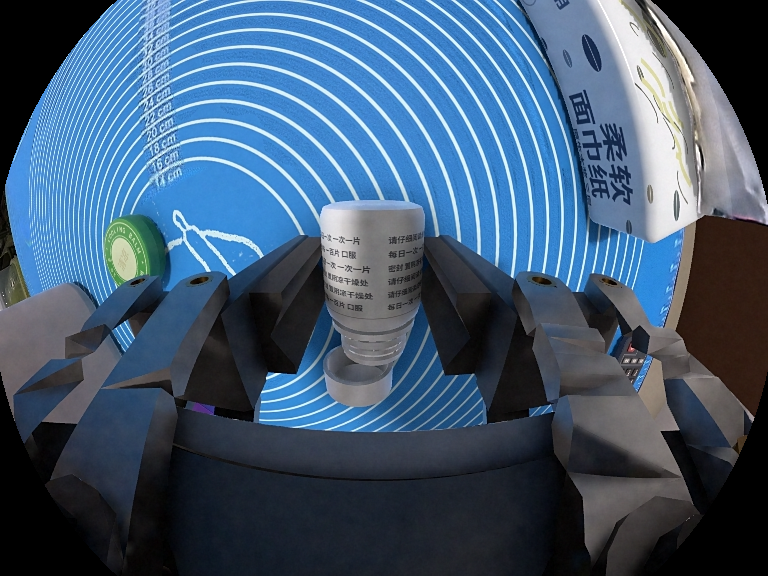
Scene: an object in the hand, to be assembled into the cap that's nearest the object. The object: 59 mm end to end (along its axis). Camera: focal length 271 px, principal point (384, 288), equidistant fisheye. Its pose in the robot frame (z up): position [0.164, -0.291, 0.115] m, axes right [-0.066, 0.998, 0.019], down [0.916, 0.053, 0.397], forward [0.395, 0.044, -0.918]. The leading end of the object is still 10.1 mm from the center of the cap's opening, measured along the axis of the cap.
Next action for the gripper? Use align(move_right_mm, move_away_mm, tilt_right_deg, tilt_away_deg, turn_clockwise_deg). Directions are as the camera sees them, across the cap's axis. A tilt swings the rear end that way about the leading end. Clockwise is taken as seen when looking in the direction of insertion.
align(-7.2, 4.0, 0, -1, 0)
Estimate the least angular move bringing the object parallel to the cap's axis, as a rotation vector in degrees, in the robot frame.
[0, 1, 0]
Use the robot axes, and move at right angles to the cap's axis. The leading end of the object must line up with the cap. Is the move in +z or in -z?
-z
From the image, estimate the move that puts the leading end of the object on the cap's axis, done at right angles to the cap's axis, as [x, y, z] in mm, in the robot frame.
[0.4, -7.4, -3.6]
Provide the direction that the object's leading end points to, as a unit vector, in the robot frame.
[1.00, 0.06, 0.02]
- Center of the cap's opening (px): (357, 360)
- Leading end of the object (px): (373, 347)
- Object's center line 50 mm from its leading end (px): (372, 227)
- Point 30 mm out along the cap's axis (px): (354, 301)
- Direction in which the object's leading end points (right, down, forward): [-0.01, 0.93, 0.38]
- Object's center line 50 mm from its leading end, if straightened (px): (372, 227)
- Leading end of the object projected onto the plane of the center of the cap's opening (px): (374, 366)
